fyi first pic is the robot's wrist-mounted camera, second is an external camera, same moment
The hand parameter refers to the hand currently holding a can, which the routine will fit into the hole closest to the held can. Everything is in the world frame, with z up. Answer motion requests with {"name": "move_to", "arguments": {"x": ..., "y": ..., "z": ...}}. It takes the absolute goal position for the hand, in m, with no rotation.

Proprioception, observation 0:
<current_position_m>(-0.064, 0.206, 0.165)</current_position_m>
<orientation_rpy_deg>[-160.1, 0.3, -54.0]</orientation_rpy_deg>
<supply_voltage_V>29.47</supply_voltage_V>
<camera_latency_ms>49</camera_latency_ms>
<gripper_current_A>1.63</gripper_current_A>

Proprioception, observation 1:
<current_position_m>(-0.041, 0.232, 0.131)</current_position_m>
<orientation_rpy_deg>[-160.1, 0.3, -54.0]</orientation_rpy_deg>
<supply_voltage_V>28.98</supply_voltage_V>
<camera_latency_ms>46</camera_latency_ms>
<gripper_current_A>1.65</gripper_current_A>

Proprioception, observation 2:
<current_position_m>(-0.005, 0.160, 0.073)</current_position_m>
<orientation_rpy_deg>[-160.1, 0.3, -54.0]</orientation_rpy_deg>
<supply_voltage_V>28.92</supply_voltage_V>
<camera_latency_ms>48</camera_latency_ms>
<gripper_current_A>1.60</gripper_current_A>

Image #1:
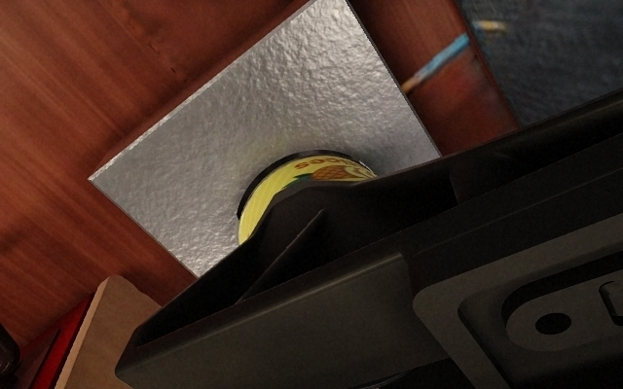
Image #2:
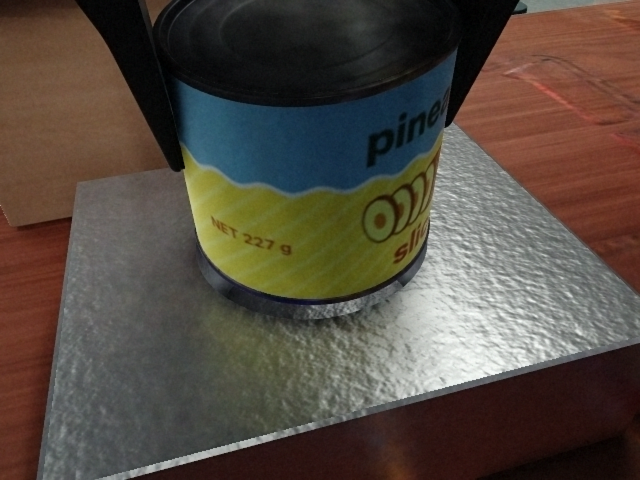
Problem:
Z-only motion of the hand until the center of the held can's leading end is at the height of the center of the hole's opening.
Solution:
{"name": "move_to", "arguments": {"x": -0.005, "y": 0.160, "z": 0.066}}
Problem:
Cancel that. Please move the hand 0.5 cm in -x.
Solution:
{"name": "move_to", "arguments": {"x": -0.010, "y": 0.160, "z": 0.073}}
